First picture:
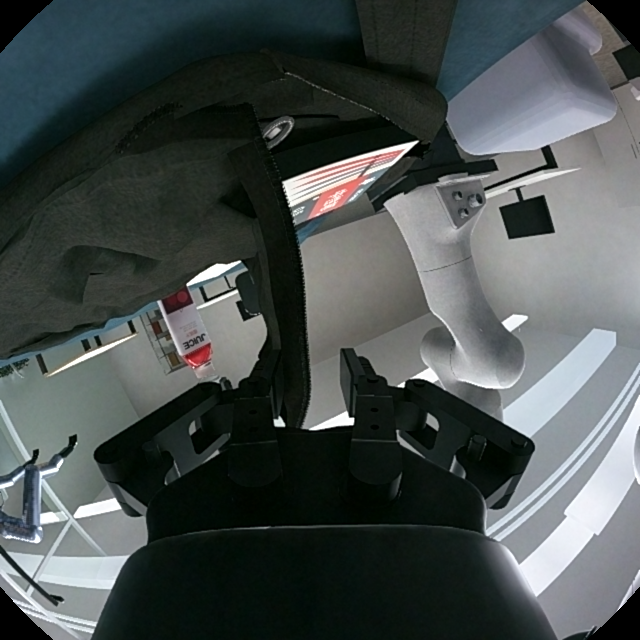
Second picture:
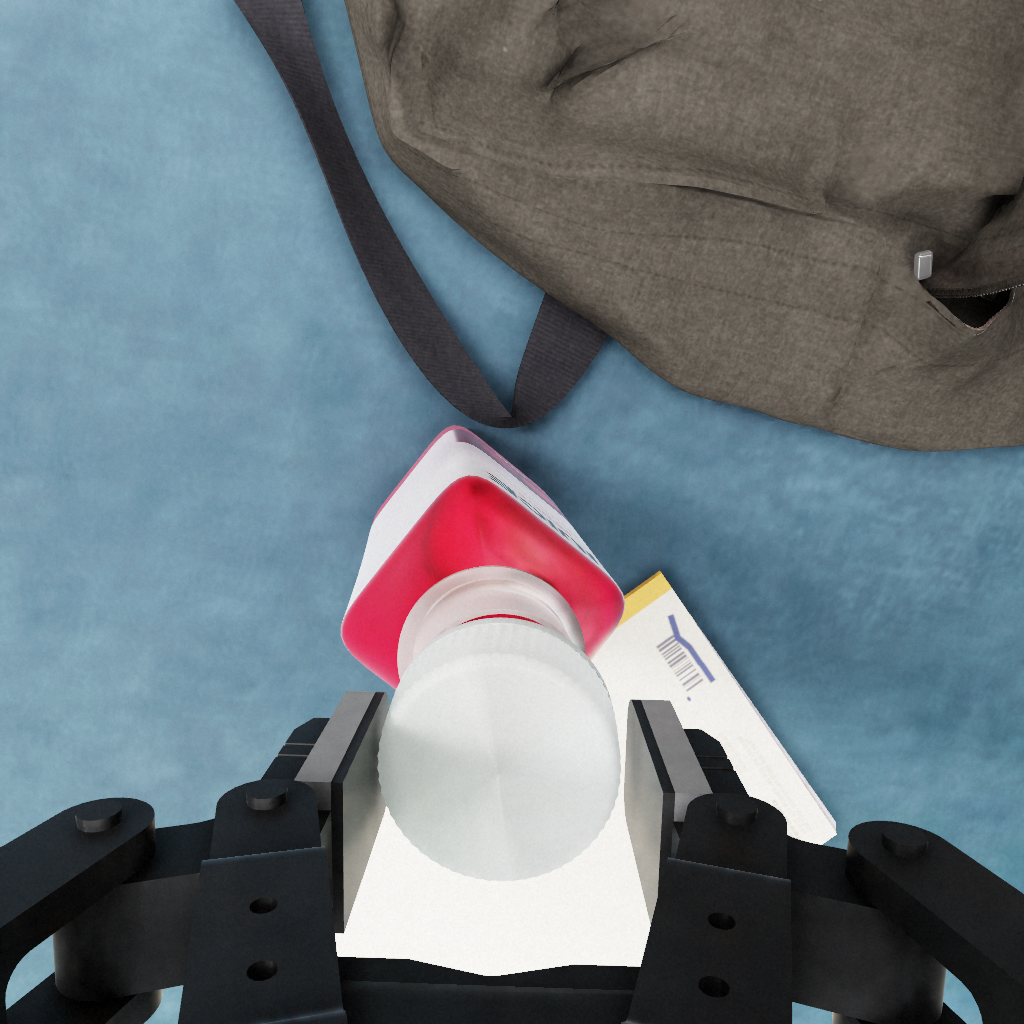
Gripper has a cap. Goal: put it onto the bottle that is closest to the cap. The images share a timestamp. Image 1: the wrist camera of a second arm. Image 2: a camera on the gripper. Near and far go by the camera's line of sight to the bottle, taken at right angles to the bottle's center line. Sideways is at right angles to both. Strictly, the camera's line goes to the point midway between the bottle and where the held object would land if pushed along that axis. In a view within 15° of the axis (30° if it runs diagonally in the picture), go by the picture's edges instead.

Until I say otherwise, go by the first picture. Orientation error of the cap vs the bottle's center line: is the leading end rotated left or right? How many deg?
6 degrees right
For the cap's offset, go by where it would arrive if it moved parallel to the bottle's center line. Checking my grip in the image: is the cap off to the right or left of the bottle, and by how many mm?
Right, 1 mm
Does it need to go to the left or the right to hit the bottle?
left
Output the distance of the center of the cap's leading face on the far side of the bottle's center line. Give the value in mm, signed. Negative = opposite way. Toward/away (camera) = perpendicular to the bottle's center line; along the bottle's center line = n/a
2
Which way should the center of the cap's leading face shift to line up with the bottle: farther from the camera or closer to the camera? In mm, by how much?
2 mm closer
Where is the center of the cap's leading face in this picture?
(208, 378)
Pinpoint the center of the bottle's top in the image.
(206, 373)
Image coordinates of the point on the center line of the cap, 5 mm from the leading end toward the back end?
(209, 380)
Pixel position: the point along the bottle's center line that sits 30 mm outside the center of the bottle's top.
(213, 388)
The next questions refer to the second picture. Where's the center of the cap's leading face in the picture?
(503, 724)
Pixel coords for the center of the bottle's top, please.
(500, 694)
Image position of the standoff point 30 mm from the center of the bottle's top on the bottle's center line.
(516, 768)
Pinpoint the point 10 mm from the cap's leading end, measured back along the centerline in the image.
(501, 749)
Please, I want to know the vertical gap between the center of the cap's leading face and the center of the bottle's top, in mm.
10
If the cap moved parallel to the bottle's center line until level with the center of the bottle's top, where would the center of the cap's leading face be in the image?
(498, 703)
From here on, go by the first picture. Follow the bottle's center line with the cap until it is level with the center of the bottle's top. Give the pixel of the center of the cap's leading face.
(206, 373)
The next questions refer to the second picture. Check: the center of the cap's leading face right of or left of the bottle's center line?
Left
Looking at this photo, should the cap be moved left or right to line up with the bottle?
It should be moved right.
